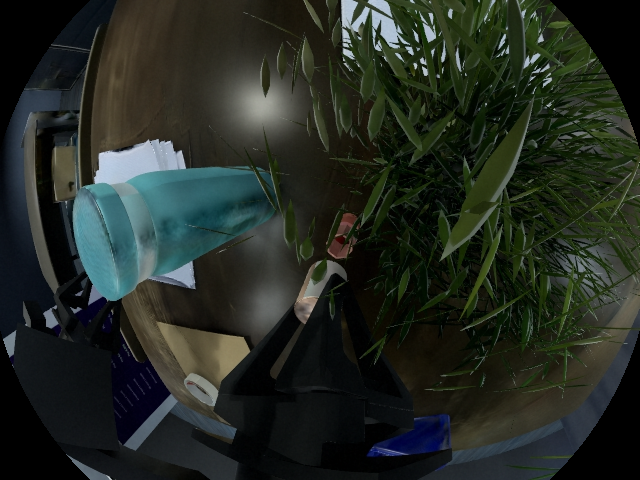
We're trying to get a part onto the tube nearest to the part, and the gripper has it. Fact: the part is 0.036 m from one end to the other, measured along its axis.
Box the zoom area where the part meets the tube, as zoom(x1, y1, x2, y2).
zoom(290, 230, 400, 340)
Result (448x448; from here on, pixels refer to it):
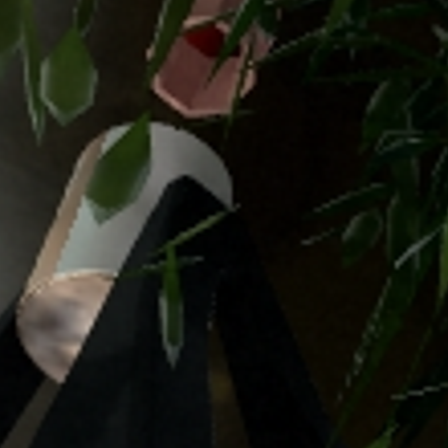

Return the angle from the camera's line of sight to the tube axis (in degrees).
20°

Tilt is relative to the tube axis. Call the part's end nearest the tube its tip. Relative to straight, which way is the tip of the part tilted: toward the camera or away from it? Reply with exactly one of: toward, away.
toward

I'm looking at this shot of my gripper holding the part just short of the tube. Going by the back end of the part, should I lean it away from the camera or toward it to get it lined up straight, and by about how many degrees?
Toward the camera, 10°

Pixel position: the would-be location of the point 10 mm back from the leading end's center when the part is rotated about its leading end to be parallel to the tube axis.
(142,214)

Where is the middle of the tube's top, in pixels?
(200,67)

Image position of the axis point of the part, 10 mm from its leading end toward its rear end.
(142,225)

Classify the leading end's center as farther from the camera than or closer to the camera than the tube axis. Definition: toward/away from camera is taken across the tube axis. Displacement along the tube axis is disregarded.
Farther

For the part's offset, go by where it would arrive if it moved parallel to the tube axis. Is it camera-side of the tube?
No.

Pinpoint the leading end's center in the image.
(153,187)

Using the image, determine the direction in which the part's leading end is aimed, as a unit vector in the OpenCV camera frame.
[0.20, -0.47, 0.86]

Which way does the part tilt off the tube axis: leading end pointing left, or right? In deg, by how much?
Left, 4°

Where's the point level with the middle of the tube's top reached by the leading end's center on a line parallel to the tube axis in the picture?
(181,120)
